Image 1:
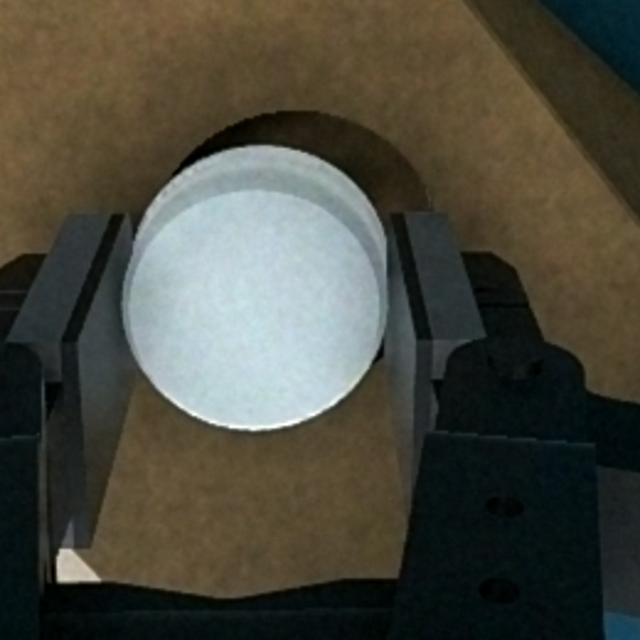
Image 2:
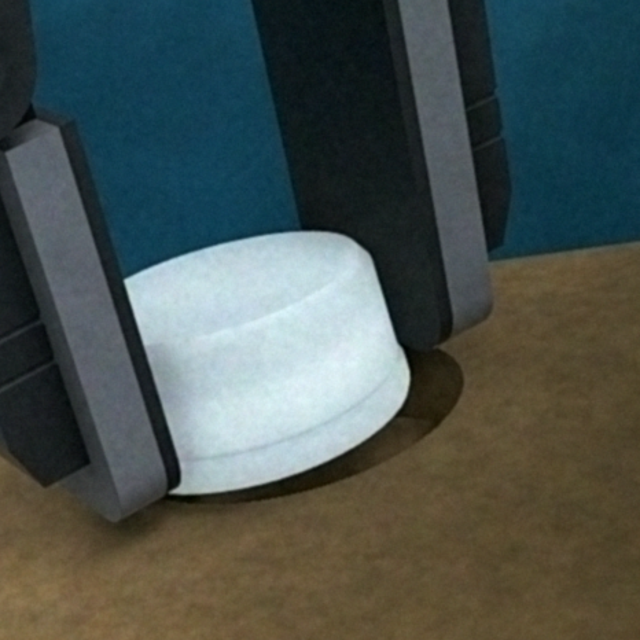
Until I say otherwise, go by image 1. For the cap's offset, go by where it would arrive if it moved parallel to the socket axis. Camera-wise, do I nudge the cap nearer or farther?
nearer
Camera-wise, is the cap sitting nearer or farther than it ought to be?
farther
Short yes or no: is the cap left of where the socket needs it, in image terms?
Yes
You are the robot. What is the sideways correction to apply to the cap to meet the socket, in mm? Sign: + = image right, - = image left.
+4 mm
